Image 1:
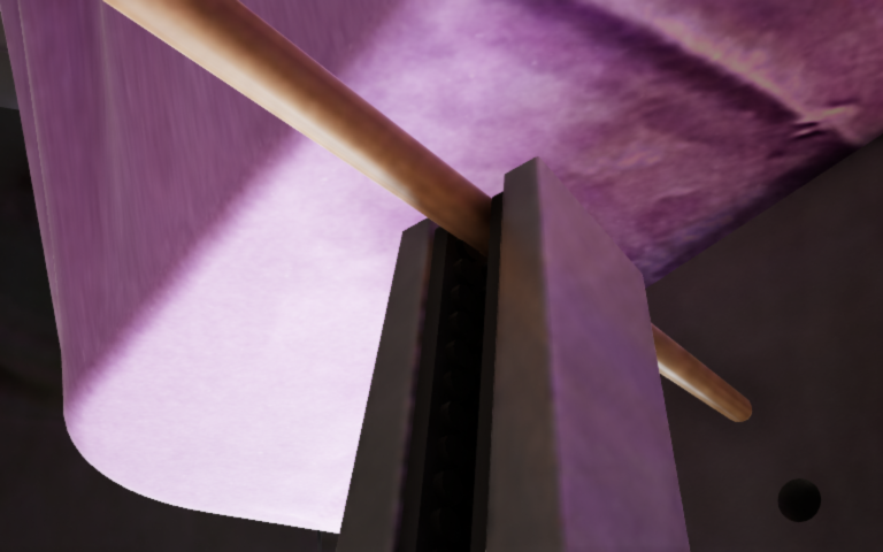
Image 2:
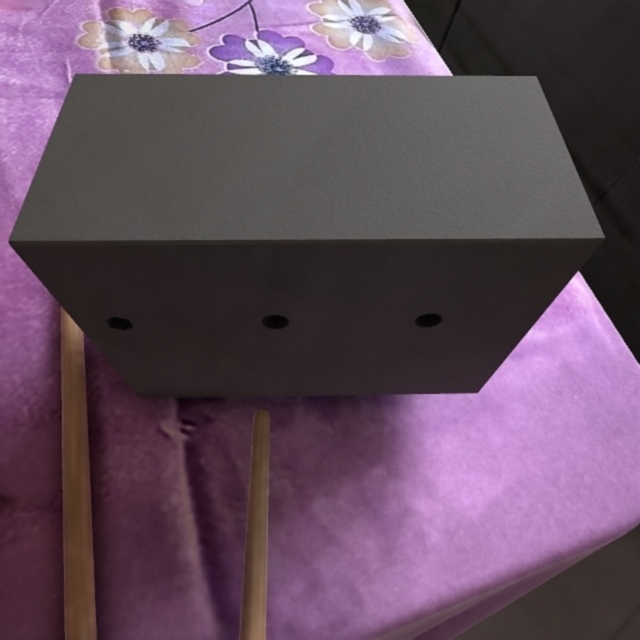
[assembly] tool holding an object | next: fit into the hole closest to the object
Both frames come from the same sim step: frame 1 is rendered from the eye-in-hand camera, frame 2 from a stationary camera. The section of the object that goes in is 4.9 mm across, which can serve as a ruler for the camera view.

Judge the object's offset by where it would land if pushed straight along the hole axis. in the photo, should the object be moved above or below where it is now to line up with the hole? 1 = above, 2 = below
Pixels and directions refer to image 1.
2
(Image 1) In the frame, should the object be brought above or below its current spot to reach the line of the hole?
Below
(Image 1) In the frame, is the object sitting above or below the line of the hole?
Above
